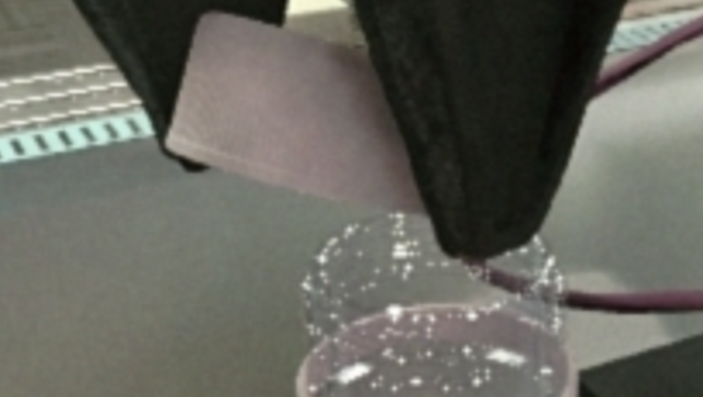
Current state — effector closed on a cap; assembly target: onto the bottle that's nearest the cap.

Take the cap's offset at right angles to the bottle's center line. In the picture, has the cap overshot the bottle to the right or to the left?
It has overshot to the left.
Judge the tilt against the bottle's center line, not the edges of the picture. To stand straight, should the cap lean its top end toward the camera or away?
toward
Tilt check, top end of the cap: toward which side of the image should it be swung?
Left
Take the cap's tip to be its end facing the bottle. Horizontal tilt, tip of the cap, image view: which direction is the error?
Left
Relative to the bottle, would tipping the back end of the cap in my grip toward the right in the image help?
No
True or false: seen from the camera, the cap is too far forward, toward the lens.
False
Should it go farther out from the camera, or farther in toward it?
Farther in toward the camera, 5.7 mm.
